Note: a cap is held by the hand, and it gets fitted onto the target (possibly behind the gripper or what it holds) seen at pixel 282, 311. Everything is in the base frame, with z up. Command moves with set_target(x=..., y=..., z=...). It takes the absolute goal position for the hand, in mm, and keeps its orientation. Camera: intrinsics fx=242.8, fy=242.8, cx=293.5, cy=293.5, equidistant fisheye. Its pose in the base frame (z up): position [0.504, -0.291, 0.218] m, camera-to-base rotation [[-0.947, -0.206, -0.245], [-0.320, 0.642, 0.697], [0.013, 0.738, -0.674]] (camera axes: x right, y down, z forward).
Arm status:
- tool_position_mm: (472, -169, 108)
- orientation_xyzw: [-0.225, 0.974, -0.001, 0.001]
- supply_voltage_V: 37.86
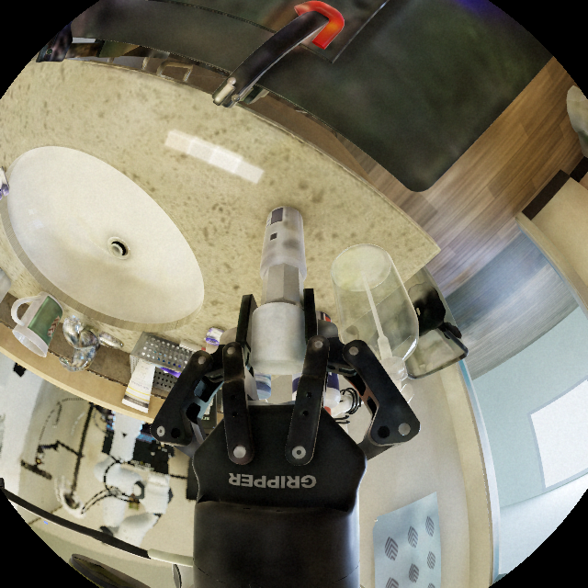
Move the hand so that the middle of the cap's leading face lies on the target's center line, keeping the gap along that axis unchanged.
set_target(x=470, y=-169, z=108)
